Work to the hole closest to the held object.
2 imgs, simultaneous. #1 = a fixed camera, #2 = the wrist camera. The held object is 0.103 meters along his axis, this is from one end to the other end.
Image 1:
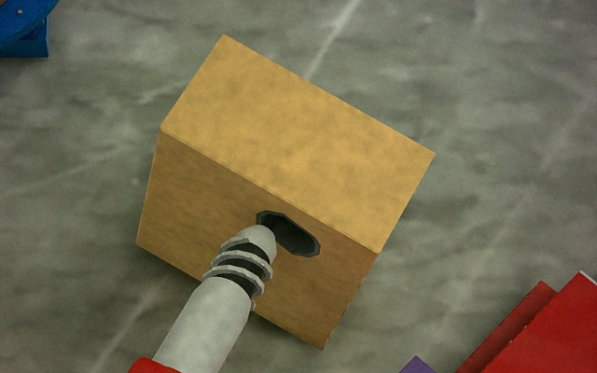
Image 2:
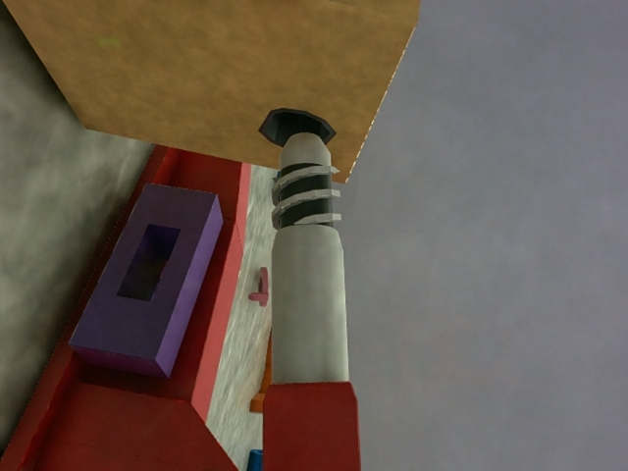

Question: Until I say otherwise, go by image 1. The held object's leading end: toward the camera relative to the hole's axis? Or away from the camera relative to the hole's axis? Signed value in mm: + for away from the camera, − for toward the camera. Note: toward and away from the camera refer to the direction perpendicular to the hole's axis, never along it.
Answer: -1.8
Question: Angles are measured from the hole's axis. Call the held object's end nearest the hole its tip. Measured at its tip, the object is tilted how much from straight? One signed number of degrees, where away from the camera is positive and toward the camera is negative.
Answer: +12°
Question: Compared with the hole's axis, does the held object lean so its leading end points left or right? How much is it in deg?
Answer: Left, 1 degree
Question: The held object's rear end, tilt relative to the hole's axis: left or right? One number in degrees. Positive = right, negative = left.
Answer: 1
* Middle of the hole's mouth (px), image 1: [287, 234]
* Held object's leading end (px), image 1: [262, 233]
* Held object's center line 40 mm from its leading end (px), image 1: [192, 354]
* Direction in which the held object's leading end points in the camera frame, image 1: [0.39, -0.67, 0.63]
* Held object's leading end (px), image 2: [304, 139]
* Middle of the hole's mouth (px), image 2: [296, 132]
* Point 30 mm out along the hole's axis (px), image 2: [269, 256]
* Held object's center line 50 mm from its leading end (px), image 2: [310, 382]
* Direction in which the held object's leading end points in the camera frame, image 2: [-0.03, -0.96, 0.27]
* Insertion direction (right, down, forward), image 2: [0.17, -0.93, 0.32]
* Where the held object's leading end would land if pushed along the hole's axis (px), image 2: [308, 121]
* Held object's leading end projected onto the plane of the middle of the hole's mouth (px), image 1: [271, 220]
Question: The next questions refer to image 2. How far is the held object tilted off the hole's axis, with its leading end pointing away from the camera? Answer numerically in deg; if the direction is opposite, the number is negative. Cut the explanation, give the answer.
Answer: -2
